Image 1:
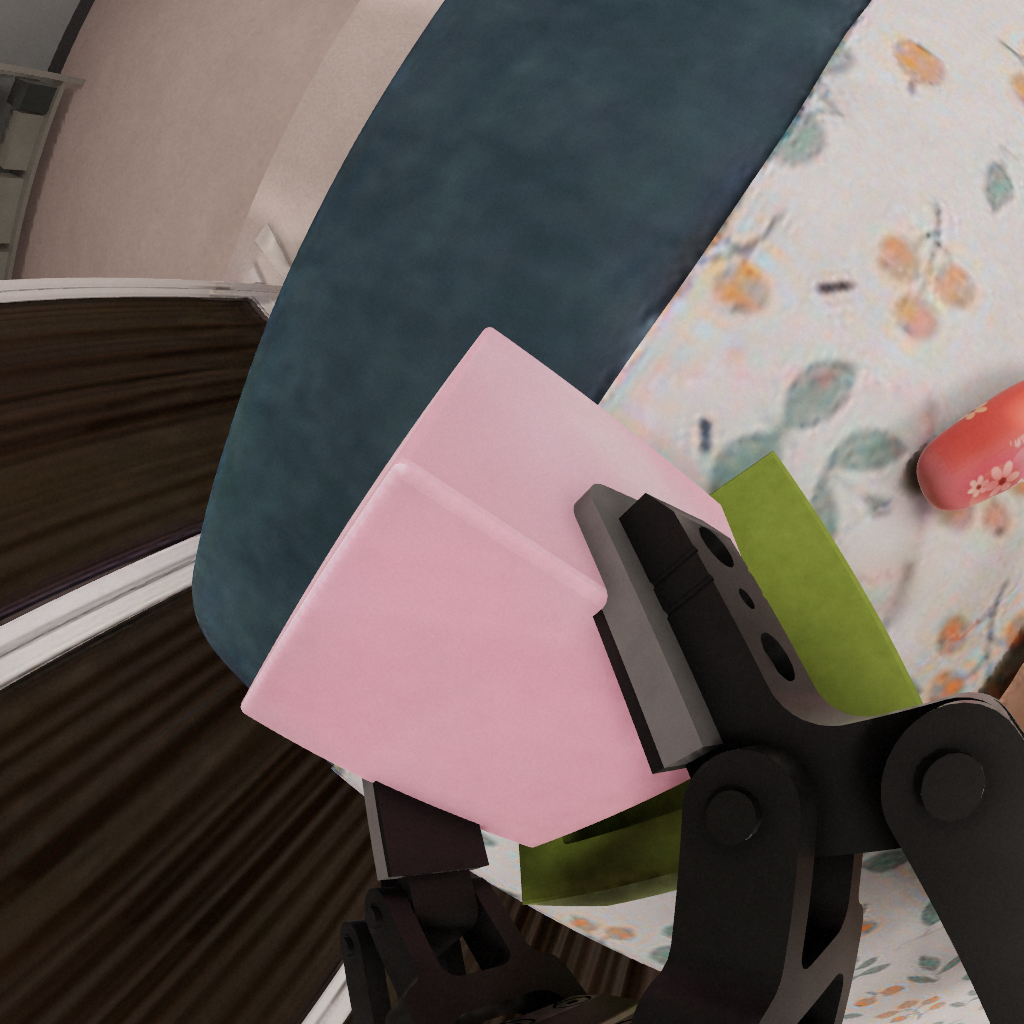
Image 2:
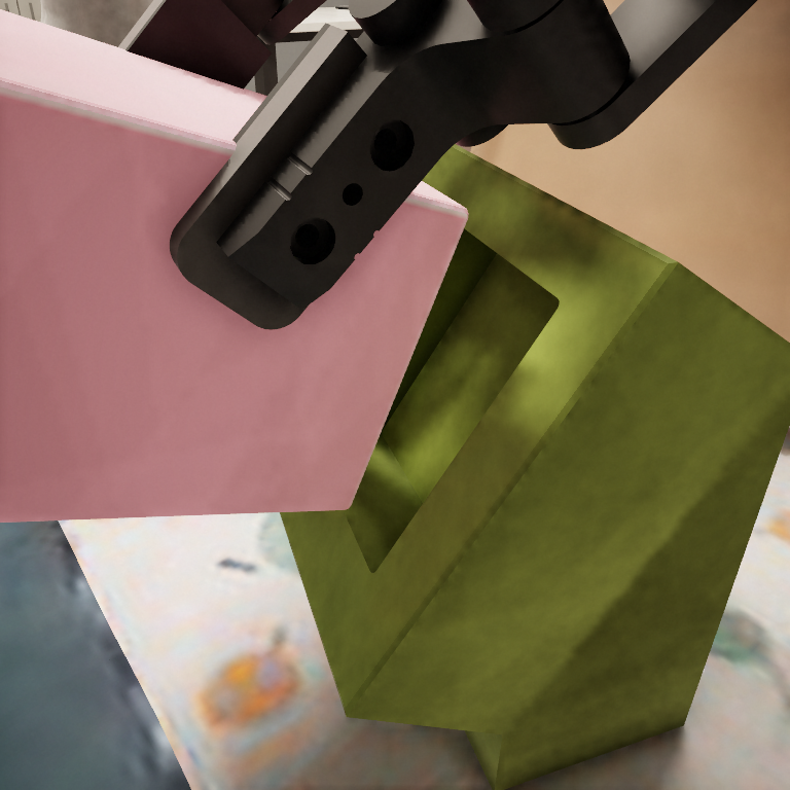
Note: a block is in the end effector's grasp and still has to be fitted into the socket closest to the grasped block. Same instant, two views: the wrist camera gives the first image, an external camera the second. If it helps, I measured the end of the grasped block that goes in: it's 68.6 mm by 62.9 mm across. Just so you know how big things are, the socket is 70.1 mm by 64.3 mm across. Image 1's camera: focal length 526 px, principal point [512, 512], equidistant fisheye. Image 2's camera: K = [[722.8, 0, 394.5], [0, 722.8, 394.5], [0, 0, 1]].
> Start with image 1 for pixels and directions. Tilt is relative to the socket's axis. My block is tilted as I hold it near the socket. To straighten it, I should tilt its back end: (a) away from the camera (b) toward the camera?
b
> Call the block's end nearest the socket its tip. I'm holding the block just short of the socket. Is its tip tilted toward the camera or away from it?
Toward the camera.
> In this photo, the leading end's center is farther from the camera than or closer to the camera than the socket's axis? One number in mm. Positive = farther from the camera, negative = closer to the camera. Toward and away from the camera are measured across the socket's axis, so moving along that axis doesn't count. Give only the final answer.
-8.0
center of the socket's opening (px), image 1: [654, 694]
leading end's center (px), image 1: [636, 679]
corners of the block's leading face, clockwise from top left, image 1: [550, 653], [722, 504], [799, 720], [532, 850]
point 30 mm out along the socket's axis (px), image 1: [587, 655]
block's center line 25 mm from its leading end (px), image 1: [549, 629]
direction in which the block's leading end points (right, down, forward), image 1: [0.81, 0.54, 0.24]
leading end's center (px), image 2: [326, 295]
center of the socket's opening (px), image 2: [397, 362]
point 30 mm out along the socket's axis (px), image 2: [281, 310]
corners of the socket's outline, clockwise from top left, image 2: [417, 193], [562, 301], [372, 576], [294, 400]
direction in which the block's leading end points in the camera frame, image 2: [0.80, 0.05, 0.60]
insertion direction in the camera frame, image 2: [0.79, 0.33, 0.52]
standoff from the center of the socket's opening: 20.4 mm
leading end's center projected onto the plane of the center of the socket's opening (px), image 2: [401, 330]
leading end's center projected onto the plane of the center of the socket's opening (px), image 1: [678, 703]
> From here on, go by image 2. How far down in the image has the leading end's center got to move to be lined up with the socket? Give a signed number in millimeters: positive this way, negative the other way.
6.8
